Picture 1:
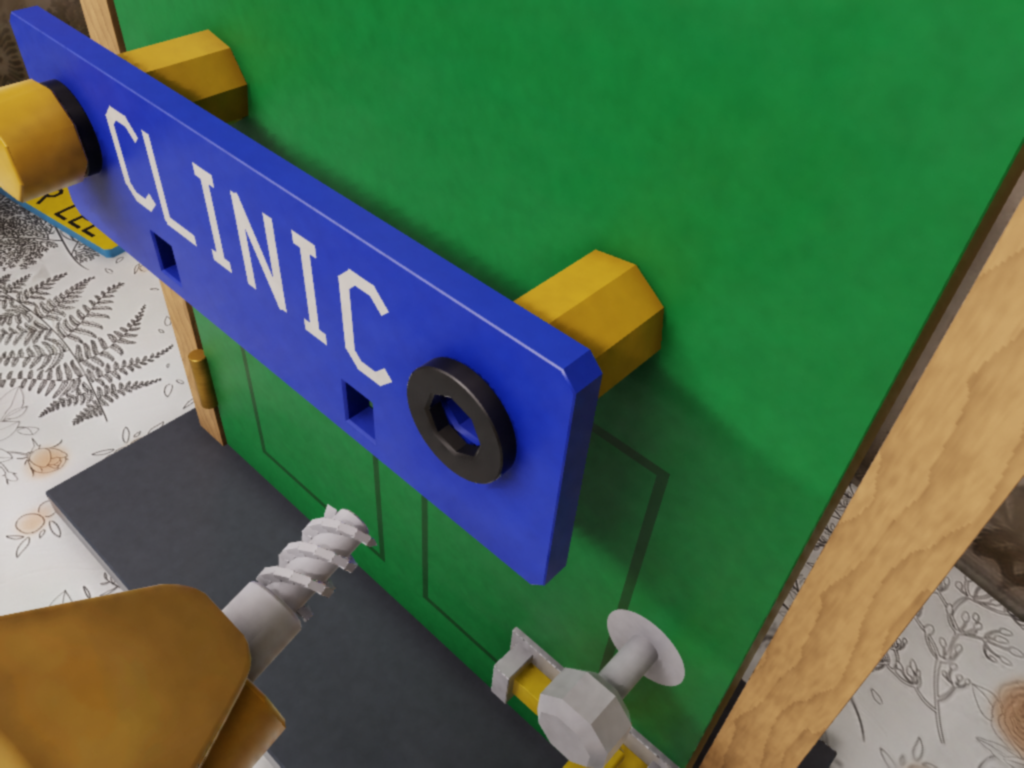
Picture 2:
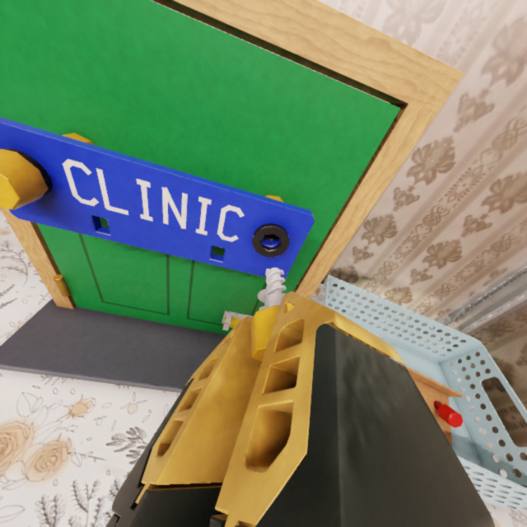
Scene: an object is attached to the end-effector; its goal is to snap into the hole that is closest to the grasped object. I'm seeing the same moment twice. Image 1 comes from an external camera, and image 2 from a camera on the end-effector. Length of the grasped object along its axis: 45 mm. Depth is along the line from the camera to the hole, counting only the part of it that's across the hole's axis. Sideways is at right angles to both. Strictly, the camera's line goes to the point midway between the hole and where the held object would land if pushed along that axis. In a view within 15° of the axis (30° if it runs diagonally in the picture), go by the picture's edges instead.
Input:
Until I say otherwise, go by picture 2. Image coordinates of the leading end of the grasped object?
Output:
(274, 270)
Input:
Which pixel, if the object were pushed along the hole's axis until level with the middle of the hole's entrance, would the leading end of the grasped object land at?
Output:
(274, 245)
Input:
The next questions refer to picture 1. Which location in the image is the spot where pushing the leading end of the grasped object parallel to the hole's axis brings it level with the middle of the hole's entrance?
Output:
(463, 442)
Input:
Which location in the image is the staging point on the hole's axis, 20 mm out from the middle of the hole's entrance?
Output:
(363, 489)
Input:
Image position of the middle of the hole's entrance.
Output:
(452, 427)
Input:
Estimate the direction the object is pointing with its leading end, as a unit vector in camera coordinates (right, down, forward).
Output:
[0.59, -0.64, 0.50]
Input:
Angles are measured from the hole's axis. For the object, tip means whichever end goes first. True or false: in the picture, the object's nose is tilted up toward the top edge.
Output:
True
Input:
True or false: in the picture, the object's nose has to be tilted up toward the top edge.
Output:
False
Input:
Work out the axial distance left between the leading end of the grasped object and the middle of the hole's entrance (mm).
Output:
24.2 mm
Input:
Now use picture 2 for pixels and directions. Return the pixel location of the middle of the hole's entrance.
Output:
(270, 242)
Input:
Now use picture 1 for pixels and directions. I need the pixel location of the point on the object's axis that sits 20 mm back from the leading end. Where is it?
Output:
(263, 618)
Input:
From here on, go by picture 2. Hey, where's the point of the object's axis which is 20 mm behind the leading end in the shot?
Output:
(277, 302)
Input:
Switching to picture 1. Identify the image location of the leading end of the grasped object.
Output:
(355, 520)
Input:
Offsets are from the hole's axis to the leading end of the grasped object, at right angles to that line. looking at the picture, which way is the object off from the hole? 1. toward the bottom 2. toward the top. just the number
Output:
1
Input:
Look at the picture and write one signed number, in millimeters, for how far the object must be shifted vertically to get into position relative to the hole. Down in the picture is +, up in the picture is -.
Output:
-3.3 mm
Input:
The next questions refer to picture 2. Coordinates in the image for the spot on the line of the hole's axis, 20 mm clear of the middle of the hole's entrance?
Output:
(270, 262)
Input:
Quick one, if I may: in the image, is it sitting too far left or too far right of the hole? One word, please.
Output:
right
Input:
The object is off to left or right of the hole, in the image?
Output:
Right
